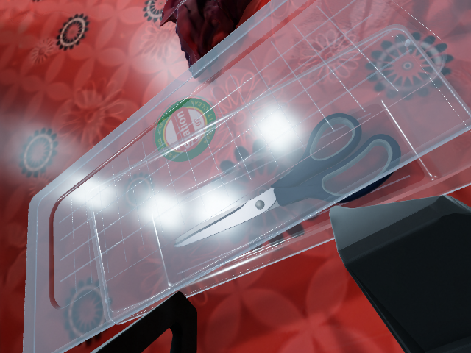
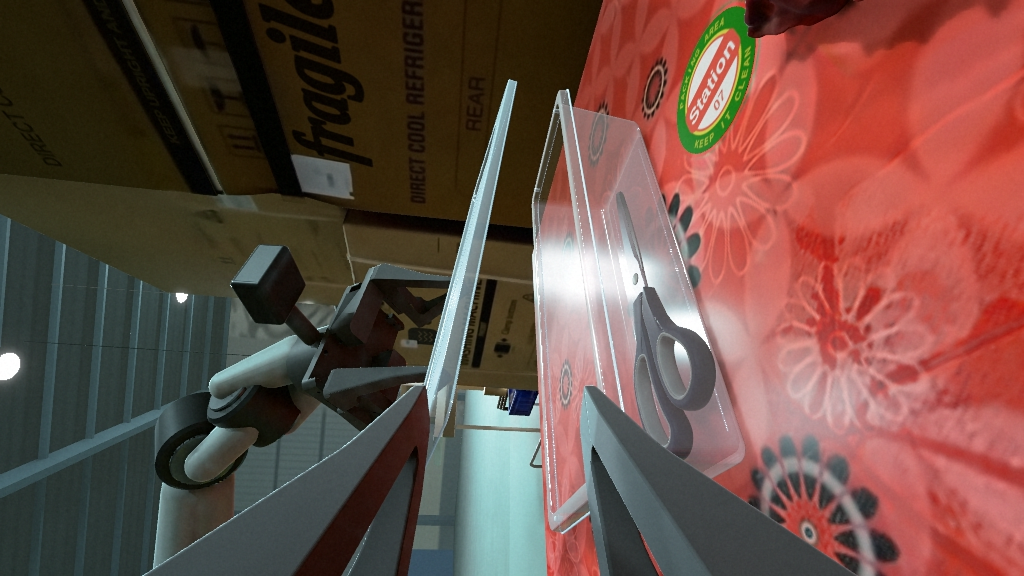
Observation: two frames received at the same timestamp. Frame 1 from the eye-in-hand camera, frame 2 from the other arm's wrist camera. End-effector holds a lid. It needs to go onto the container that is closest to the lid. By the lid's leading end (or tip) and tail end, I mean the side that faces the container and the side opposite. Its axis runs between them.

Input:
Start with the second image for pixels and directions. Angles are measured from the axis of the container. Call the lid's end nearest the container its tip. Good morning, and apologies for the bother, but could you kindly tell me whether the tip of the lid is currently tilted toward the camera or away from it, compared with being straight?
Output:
Away
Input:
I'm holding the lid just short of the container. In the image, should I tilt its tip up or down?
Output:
Up
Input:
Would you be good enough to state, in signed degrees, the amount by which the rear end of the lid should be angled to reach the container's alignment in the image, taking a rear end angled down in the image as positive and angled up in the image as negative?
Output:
+11°
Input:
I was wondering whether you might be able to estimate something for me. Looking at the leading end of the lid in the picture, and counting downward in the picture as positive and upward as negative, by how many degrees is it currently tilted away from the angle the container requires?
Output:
+11°
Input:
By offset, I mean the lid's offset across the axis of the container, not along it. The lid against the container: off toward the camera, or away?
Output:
away
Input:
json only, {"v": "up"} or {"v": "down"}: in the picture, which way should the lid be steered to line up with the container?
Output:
{"v": "down"}
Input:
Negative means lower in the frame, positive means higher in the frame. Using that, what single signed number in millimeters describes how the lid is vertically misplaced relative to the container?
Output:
+10.3 mm
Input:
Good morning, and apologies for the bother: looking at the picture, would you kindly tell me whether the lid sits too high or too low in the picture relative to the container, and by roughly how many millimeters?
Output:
Too high, by 10.3 mm
